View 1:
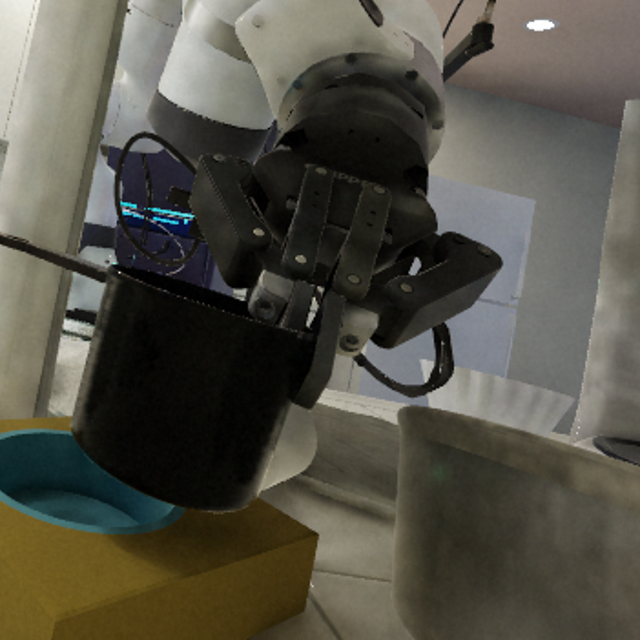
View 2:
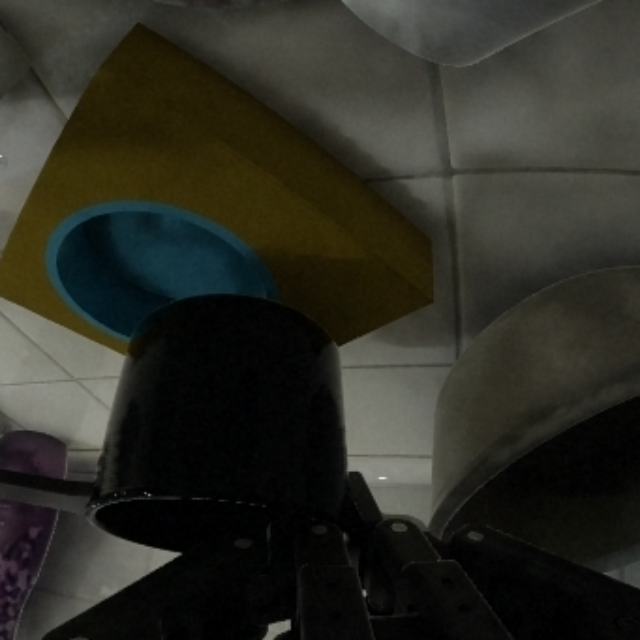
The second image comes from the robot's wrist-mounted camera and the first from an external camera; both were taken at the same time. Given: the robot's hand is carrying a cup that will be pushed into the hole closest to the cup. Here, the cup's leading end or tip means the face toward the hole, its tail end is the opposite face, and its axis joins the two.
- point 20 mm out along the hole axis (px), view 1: [90, 420]
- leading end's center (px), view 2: [235, 354]
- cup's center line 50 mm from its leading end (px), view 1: [201, 326]
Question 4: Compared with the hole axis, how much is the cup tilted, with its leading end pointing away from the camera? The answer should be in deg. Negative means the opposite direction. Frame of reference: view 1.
1
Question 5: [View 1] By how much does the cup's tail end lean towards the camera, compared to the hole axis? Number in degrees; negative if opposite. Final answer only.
1
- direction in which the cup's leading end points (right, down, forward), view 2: [0.06, -0.91, 0.41]
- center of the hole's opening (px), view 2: [158, 290]
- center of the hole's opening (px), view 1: [79, 472]
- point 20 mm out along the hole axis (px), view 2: [143, 337]
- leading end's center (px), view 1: [160, 459]
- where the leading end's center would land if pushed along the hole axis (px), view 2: [244, 315]
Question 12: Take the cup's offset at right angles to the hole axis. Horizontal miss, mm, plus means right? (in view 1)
28.3 mm
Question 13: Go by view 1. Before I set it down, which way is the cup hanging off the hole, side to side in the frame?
Right
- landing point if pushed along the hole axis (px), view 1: [150, 506]
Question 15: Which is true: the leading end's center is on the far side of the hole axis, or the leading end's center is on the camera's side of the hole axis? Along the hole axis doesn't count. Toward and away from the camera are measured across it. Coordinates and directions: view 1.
camera's side
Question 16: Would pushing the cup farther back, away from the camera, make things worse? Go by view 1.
No
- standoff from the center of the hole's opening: 16.6 mm
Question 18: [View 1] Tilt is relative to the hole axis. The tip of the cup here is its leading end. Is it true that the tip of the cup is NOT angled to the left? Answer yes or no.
no
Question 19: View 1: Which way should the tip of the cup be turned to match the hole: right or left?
Right
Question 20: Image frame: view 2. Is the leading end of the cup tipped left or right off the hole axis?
left
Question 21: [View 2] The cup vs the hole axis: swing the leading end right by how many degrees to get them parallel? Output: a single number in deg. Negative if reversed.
5
